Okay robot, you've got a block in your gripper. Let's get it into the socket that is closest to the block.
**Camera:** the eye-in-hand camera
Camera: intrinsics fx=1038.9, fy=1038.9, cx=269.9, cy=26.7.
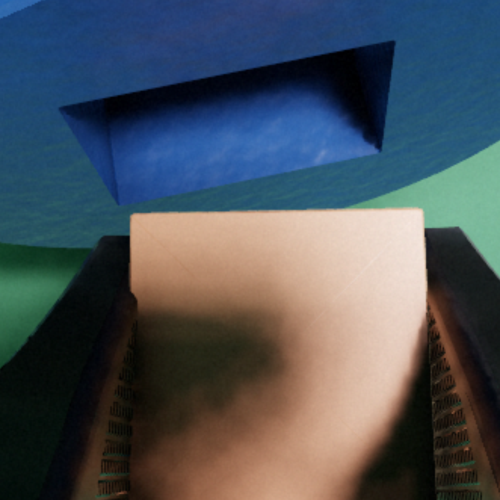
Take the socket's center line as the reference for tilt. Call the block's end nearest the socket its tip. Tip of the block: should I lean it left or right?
Left.
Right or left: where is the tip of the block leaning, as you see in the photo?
right
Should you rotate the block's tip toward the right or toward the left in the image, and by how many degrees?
Toward the left, 10°
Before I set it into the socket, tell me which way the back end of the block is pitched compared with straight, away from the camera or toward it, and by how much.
Away from the camera by 15°
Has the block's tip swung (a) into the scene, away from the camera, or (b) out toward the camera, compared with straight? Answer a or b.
b
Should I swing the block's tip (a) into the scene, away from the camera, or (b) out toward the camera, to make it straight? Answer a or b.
a
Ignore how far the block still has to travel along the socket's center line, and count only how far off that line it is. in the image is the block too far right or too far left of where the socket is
too far right
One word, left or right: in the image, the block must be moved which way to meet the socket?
left
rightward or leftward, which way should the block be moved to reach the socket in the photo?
leftward
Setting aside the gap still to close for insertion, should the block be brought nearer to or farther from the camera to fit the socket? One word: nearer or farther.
nearer
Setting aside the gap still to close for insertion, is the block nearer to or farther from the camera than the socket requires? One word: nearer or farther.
farther
